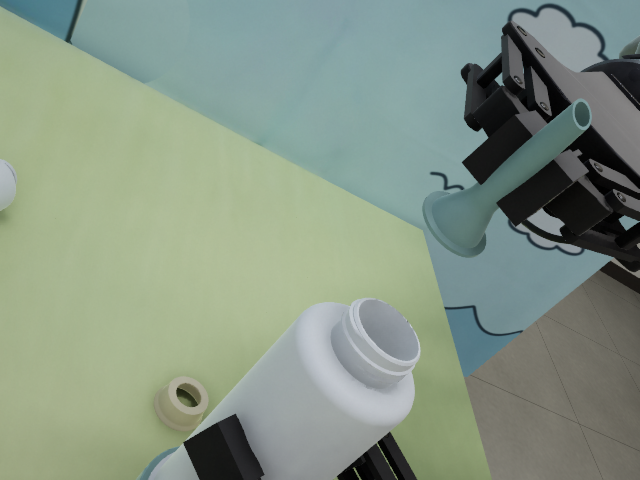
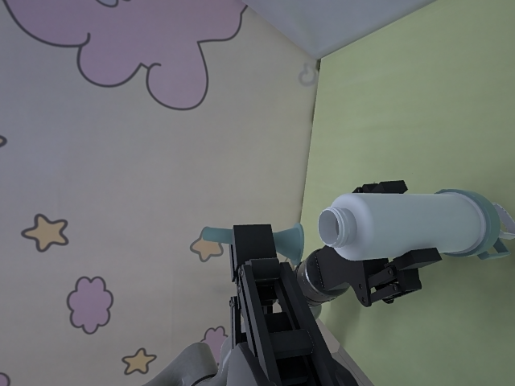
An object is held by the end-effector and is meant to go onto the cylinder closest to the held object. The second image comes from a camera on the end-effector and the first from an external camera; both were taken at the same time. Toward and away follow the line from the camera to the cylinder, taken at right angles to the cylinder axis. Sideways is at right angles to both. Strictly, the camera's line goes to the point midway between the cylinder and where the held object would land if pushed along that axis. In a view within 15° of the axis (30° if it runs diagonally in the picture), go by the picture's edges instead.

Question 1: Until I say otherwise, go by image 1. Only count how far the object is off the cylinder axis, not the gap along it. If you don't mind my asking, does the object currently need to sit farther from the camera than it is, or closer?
closer

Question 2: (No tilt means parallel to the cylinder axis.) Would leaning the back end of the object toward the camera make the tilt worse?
Yes

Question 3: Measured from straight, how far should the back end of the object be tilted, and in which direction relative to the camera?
13°, away from the camera
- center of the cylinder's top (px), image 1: (389, 329)
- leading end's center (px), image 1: (453, 224)
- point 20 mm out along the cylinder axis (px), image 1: (435, 284)
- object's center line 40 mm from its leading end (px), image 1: (561, 132)
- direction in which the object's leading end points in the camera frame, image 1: [-0.50, 0.53, 0.68]
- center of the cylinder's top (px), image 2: (327, 227)
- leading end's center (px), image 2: (297, 244)
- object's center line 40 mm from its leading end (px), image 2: (219, 235)
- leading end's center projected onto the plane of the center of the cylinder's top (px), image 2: (344, 241)
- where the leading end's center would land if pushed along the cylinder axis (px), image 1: (389, 291)
